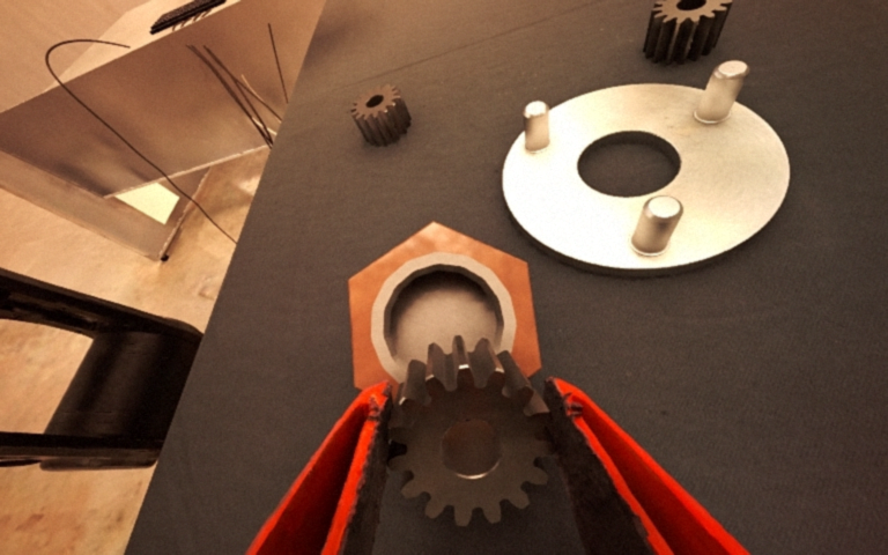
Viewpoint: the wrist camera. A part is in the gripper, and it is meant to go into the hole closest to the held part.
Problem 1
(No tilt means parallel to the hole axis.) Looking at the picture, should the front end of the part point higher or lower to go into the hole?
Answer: lower
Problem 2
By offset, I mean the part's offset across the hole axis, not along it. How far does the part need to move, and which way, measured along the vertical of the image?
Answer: 24 mm toward the top
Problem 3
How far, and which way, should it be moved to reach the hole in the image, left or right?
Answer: 6 mm left
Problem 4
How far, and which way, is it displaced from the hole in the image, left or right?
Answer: 6 mm right
